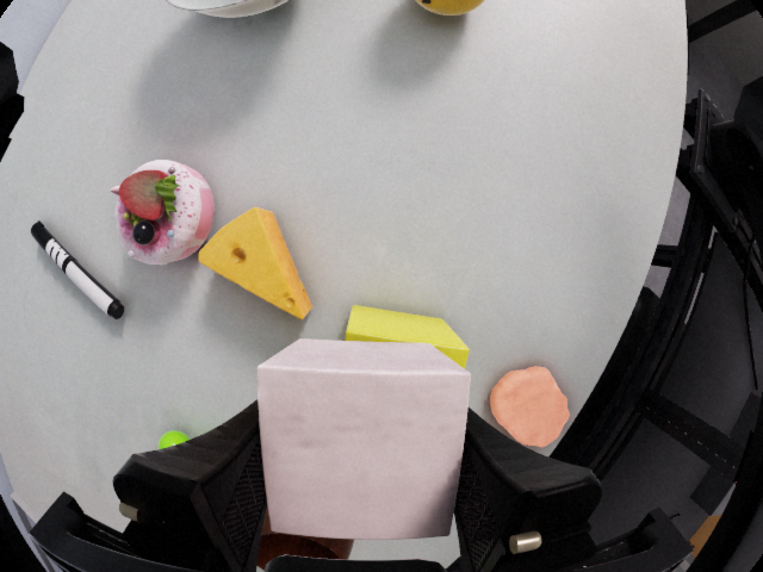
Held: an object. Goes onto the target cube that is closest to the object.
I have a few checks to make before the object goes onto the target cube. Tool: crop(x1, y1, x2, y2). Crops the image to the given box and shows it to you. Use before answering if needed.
crop(210, 210, 550, 550)
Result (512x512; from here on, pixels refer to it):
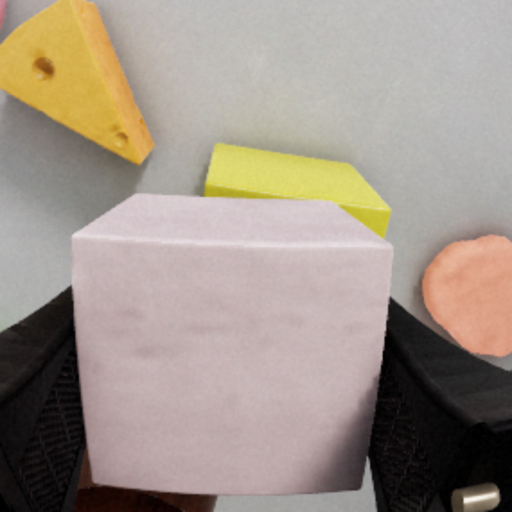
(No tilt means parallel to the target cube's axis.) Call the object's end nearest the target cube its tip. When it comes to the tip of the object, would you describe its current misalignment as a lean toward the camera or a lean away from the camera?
Away
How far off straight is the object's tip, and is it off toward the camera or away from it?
9.9°, away from the camera
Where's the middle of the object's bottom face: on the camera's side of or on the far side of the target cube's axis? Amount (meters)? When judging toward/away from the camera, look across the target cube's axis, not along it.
0.002 m to the camera's side
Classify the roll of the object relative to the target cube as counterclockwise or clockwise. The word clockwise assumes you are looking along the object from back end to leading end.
counterclockwise
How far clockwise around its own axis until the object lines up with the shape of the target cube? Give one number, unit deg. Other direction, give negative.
+7.3
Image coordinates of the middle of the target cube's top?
(284, 281)
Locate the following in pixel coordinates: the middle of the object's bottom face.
(230, 291)
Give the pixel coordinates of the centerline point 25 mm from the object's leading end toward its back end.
(229, 322)
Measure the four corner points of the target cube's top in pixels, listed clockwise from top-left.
(204, 181), (394, 208), (350, 360), (181, 342)
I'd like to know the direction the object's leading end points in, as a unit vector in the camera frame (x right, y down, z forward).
[-0.05, 0.03, 1.00]
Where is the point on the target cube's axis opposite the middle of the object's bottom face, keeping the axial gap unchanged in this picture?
(286, 293)
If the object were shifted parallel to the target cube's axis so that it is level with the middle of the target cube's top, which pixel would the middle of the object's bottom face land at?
(230, 280)
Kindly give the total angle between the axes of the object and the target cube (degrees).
10.0
